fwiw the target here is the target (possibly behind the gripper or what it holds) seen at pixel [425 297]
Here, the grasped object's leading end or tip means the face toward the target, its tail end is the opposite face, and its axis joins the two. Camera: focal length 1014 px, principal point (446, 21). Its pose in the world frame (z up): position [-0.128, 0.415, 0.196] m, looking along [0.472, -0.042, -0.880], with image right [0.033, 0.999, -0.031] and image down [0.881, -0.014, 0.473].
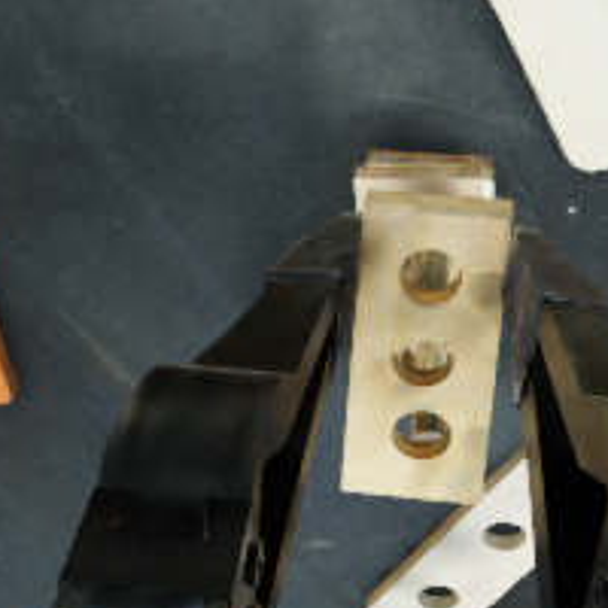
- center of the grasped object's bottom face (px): (422, 345)
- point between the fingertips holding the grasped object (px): (434, 250)
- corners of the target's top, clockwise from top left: (352, 178), (485, 177), (489, 401), (373, 401)
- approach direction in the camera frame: [0.03, -0.47, 0.88]
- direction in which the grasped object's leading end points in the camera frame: [0.02, -0.34, 0.94]
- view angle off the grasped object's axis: 38°
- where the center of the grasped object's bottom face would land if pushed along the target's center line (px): (429, 251)

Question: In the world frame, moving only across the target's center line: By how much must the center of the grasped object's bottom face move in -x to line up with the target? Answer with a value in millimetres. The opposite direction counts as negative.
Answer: -14.0

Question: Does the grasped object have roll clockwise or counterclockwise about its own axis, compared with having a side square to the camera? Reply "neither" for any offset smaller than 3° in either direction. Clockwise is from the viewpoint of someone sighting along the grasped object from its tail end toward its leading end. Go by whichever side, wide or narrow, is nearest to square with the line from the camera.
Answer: neither

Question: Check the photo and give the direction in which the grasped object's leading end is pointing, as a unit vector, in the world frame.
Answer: [0.15, -0.02, -0.99]

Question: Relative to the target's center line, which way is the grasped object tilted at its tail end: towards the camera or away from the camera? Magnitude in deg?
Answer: 8° towards

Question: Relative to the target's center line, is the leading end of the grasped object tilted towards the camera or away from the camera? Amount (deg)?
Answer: 8° away

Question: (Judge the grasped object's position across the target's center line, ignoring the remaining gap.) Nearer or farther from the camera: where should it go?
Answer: farther

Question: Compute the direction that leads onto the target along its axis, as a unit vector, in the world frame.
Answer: [0.00, 0.00, -1.00]

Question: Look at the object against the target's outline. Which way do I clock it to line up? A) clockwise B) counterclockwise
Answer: B
